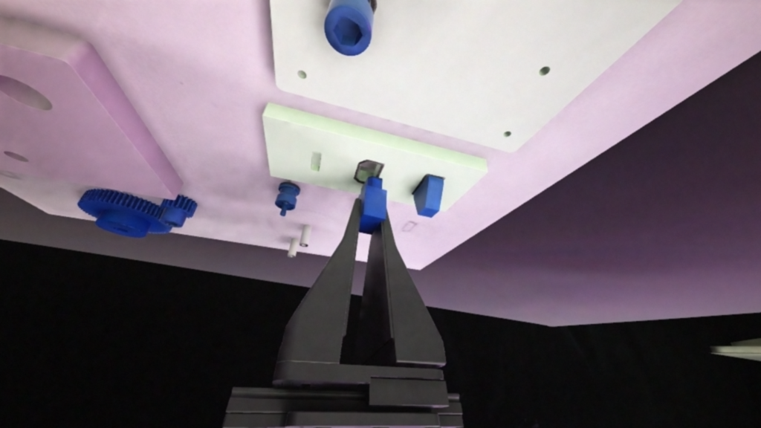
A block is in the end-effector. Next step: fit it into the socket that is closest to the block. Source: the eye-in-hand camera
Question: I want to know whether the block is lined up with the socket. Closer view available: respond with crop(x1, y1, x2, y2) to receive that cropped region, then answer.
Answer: crop(320, 120, 440, 240)
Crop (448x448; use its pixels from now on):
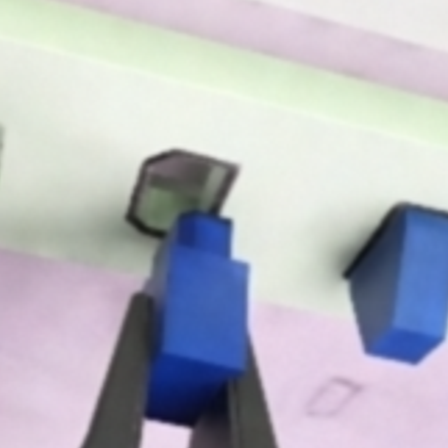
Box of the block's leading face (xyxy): [154, 210, 230, 275]
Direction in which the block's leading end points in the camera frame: [0.04, -0.87, 0.49]
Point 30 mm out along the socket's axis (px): (159, 373)
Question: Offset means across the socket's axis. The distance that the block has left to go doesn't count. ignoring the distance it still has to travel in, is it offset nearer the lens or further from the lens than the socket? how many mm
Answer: further from the lens, 5.0 mm
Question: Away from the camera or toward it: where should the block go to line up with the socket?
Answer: Toward it
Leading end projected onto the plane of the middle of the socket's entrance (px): (191, 220)
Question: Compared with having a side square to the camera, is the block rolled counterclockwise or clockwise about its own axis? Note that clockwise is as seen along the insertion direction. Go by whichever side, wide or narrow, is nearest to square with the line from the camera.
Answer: Clockwise
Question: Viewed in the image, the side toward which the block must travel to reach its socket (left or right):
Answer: Left
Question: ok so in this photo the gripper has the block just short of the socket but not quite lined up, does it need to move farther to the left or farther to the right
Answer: farther to the left
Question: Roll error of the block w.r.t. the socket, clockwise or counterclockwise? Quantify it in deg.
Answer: Clockwise, 6°
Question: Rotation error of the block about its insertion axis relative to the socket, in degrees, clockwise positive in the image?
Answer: +6
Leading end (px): (189, 242)
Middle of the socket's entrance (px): (178, 199)
